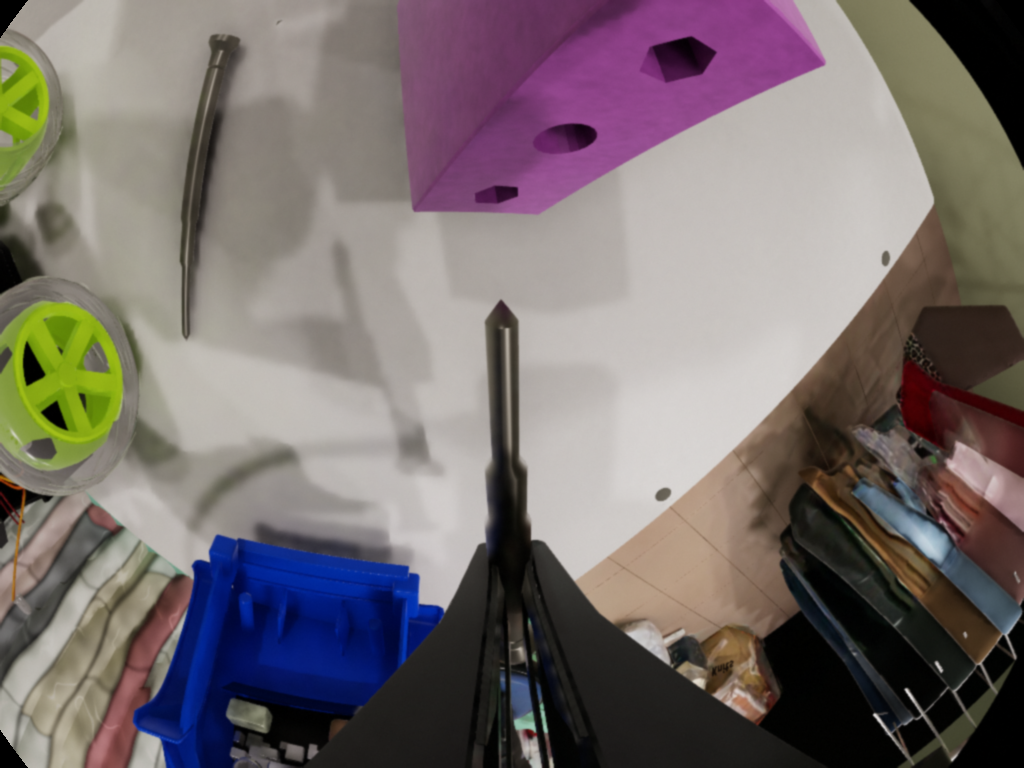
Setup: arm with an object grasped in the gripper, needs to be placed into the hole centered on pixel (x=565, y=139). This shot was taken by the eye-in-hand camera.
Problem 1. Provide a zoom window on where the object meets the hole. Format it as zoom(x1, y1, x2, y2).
zoom(160, 20, 710, 570)
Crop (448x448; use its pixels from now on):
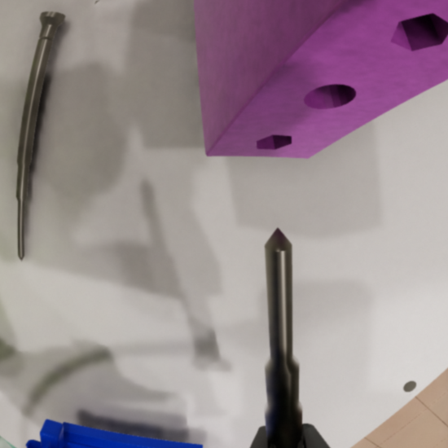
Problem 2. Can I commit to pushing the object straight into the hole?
No. Swing the object's back end 9° to the right and 29° toward the viewer, pivoting on its leading end. Shift the object 11.8 mm to the right and 1.3 mm toward the viewer. Then guide it straight in.
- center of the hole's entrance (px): (330, 97)
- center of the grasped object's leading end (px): (277, 227)
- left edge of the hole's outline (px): (303, 101)
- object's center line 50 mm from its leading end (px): (283, 423)
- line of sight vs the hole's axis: 62°
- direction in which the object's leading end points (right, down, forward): [-0.01, -0.84, -0.55]
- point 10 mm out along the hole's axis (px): (341, 152)
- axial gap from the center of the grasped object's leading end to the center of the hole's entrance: 20.2 mm
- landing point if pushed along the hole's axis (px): (260, 112)
